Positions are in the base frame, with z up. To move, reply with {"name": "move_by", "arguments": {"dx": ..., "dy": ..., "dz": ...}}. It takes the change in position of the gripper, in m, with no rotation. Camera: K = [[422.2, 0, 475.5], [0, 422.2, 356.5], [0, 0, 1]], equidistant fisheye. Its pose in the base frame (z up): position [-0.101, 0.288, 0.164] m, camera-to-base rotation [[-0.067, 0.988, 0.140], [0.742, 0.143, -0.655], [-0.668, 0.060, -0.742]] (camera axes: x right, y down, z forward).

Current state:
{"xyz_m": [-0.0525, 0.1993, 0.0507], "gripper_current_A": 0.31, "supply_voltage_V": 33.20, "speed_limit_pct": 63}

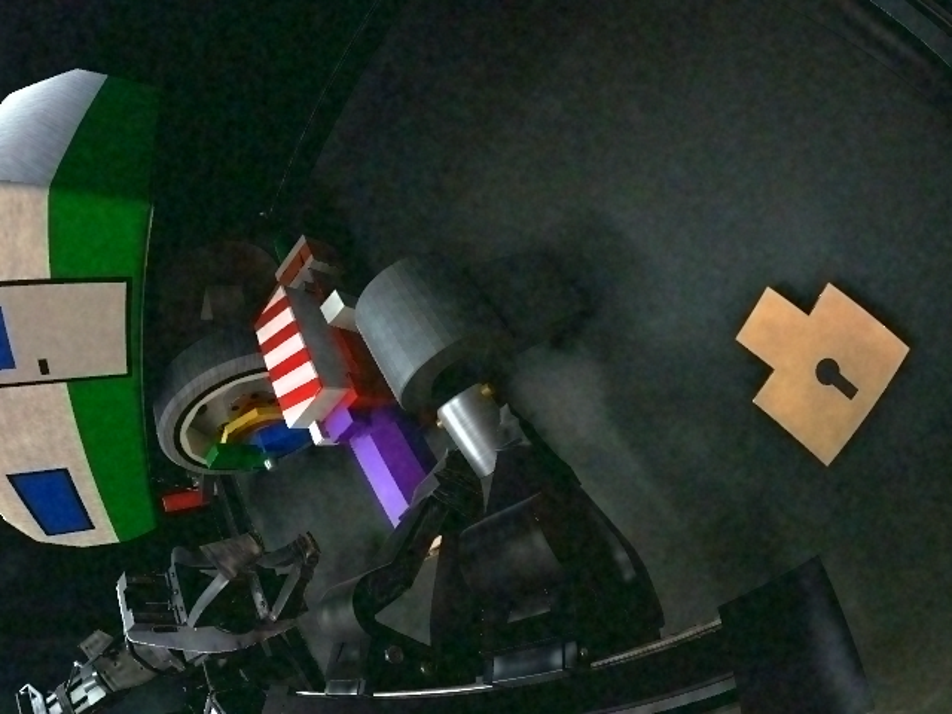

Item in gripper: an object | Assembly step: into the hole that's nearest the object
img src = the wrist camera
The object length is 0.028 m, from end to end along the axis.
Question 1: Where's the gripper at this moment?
[-0.0525, 0.1993, 0.0507]
